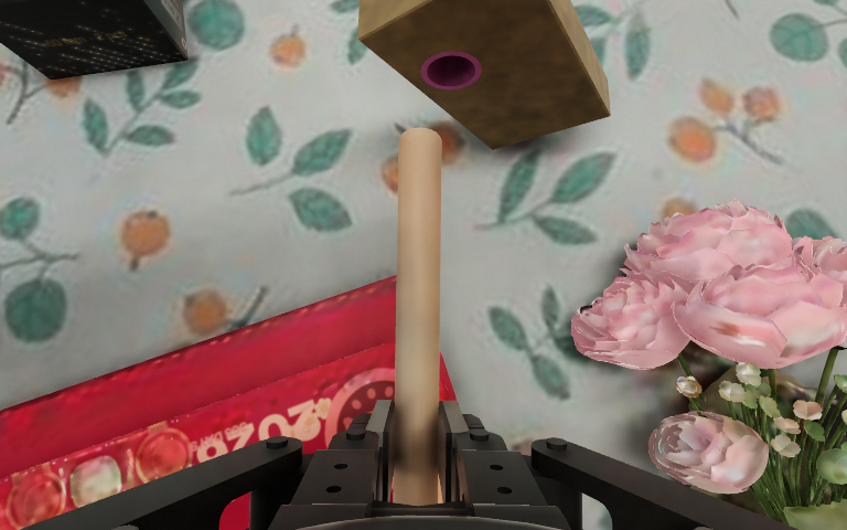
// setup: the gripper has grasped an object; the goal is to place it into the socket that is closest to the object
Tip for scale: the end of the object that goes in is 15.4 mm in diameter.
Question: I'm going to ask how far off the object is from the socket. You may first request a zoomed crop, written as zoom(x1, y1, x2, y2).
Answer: zoom(200, 0, 560, 360)
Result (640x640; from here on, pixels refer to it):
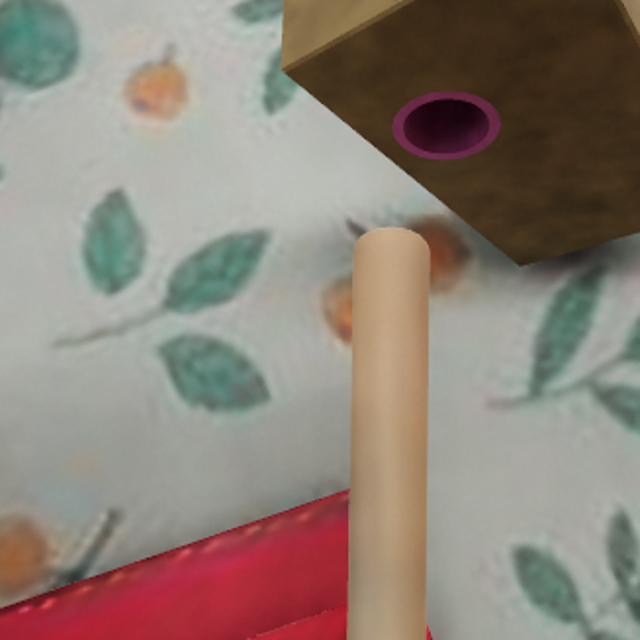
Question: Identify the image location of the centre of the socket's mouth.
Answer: (446, 127)
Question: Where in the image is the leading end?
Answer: (391, 232)
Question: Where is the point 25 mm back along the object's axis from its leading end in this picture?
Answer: (390, 354)
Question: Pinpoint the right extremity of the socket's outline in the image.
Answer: (489, 127)
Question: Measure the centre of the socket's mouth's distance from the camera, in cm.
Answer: 18.5 cm
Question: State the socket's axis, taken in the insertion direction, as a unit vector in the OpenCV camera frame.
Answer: [0.00, -0.98, 0.19]
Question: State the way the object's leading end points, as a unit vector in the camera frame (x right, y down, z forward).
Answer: [0.01, -1.00, 0.06]
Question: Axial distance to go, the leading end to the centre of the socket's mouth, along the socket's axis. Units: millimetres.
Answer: 31 mm
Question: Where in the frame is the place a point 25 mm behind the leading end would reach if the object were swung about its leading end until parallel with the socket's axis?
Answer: (391, 350)
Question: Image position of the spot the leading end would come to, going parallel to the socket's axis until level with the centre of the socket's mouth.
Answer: (392, 96)
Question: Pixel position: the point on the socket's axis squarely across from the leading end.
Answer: (447, 256)
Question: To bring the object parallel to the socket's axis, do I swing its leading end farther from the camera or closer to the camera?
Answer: farther
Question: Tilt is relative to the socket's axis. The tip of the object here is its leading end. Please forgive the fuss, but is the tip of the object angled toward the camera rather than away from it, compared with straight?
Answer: Yes
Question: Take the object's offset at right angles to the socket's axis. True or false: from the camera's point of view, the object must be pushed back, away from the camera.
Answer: True
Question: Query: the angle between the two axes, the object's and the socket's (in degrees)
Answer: 7.5
